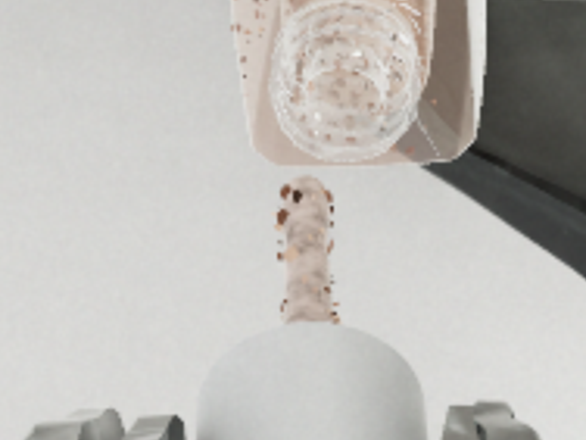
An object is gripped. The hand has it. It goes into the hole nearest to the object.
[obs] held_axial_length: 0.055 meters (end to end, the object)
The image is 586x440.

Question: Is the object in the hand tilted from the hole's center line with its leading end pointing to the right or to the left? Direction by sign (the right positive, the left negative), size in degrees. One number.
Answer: -7

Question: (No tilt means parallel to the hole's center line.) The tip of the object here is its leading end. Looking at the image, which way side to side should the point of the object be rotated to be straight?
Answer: Right

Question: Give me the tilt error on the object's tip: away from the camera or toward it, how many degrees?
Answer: Toward the camera, 2°

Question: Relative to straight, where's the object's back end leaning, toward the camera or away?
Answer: It's leaning away from the camera.

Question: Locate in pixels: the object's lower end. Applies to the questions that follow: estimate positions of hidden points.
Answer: (303, 193)

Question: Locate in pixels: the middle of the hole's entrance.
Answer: (341, 106)

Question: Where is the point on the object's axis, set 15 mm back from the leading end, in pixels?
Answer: (307, 319)

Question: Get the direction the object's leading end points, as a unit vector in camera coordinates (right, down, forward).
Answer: [-0.05, -0.60, 0.80]

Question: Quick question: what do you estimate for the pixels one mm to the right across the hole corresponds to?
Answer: 12.9

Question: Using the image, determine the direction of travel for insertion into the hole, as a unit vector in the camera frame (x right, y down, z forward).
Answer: [0.07, -0.56, 0.83]

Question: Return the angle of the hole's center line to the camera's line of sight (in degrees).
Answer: 30

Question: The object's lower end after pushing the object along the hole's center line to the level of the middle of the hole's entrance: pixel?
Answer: (321, 99)

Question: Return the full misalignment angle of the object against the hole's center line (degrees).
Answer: 7
